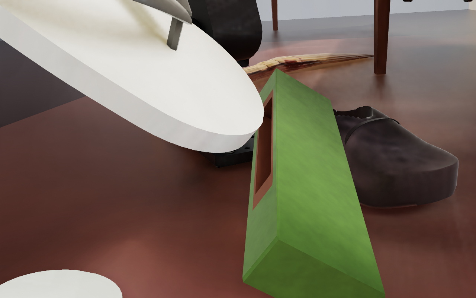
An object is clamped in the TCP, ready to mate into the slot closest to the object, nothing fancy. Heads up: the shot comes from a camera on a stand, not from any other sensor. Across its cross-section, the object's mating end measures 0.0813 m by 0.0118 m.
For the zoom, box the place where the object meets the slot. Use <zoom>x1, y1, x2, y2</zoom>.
<zoom>20, 0, 310, 290</zoom>
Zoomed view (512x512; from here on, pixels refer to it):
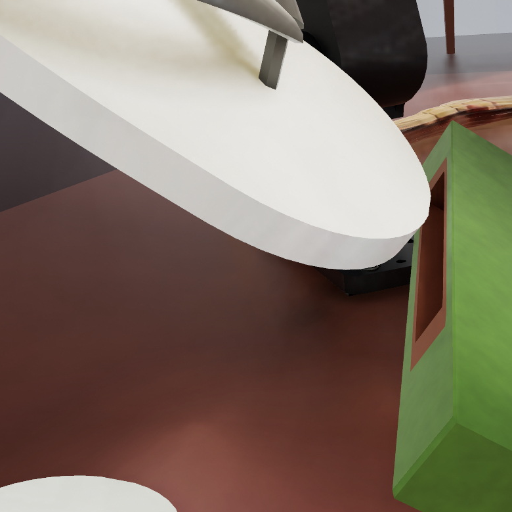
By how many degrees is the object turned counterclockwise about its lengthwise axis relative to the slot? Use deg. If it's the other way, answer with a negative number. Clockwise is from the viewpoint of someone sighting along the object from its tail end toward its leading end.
-4
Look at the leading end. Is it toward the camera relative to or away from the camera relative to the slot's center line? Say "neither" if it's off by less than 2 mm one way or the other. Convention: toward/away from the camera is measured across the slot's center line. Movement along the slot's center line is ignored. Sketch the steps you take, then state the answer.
Leading end at [418, 217], slot at [431, 244]
Gap along the axis ≈ 5.2 mm
Pushed straight in, it lands at [434, 226]
Its miss has a component of 6.6 px away from the camera
Scale that way ≈ 0.79 px/mm
Offset = 6.6 / 0.79 = 8.4 mm
Answer: away
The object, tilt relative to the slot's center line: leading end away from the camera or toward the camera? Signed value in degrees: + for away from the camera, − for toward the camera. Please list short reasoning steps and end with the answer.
If it were straight, the object would be seen about 79° from end-on
It's seen about 76° from end-on
Its tail end leans 79 - 76 = 3° toward the camera, so its leading end points away from the camera
Answer: +3
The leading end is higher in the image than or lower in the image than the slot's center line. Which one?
higher
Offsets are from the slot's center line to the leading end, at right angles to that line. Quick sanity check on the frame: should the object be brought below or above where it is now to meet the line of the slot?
Below
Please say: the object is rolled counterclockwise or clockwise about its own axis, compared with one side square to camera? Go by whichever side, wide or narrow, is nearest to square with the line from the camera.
clockwise
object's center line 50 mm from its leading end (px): [267, 119]
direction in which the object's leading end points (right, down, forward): [0.82, 0.51, 0.24]
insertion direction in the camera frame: [0.86, 0.47, 0.19]
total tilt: 5 degrees
